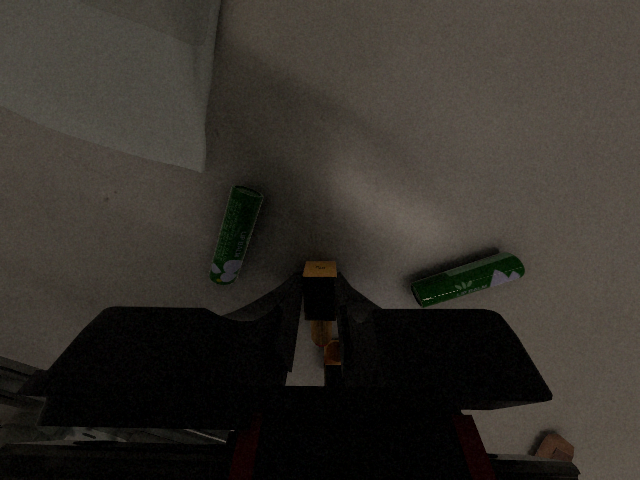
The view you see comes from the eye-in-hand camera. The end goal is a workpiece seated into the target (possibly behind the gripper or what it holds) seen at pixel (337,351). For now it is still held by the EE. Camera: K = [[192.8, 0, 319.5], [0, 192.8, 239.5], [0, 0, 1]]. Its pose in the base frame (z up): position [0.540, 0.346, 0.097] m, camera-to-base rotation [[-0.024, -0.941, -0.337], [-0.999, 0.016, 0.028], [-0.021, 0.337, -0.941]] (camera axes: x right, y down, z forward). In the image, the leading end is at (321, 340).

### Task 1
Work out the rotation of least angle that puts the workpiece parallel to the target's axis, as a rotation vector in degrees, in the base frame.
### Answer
[0, 1, 0]
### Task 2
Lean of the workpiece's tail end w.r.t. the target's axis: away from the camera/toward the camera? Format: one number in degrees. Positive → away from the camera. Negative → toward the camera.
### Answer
-1
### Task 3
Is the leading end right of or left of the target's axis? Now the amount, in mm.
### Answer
13 mm left
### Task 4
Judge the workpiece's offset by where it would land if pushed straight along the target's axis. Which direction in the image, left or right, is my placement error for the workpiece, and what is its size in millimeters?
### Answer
Left, 13 mm
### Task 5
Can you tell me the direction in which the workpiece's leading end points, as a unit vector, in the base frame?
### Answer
[-1.00, 0.01, -0.01]
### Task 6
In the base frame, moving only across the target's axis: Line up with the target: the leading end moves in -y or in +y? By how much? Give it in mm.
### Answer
13 mm -y
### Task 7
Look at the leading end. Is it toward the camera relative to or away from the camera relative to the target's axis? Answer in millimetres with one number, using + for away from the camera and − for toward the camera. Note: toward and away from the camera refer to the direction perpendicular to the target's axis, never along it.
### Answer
+1
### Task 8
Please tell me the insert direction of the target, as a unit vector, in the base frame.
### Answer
[-1.00, 0.00, 0.00]
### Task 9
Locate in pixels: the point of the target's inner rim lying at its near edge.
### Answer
(338, 361)
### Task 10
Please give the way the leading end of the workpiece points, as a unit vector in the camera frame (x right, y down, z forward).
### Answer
[0.02, 0.94, 0.35]
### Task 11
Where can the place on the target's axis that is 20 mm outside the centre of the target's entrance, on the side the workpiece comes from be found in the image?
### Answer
(337, 332)
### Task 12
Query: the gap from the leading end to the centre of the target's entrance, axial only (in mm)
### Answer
10
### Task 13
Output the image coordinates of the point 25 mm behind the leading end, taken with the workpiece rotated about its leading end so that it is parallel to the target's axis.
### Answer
(320, 316)
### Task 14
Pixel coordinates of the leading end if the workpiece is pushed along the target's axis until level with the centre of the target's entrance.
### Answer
(321, 349)
